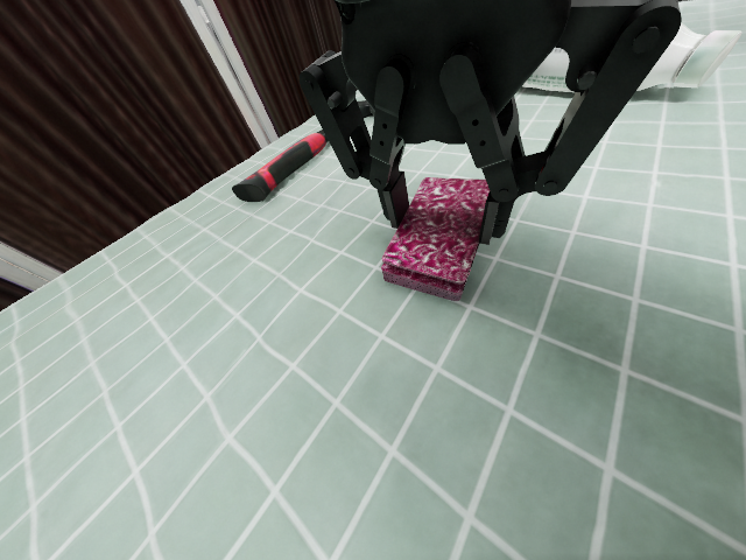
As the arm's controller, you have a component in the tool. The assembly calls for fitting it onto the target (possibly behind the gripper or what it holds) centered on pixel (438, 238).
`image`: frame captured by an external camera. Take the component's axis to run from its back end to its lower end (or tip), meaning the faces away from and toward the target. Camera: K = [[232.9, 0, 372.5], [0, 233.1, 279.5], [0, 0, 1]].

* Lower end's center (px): (440, 224)
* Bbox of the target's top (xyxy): [386, 200, 487, 290]
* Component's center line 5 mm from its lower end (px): (440, 219)
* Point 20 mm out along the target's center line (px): (439, 217)
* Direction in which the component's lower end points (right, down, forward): [0.28, 0.47, 0.84]
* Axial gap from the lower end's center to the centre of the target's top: 11 mm
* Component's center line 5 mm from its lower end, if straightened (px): (440, 219)
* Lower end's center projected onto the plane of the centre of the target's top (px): (440, 235)
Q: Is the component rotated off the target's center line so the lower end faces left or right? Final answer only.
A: Right
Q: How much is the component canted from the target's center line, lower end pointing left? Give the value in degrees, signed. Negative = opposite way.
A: -3
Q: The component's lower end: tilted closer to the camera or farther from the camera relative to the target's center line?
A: Farther
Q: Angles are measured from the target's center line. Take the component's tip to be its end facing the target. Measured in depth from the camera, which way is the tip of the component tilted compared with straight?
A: Away from the camera
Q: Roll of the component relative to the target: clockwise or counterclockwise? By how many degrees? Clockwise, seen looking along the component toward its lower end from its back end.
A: 0°
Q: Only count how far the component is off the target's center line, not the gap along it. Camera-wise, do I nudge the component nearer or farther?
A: nearer
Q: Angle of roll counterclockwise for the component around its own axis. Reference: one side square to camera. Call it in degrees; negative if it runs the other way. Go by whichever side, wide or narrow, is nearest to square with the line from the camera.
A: -20
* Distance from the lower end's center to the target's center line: 3 mm
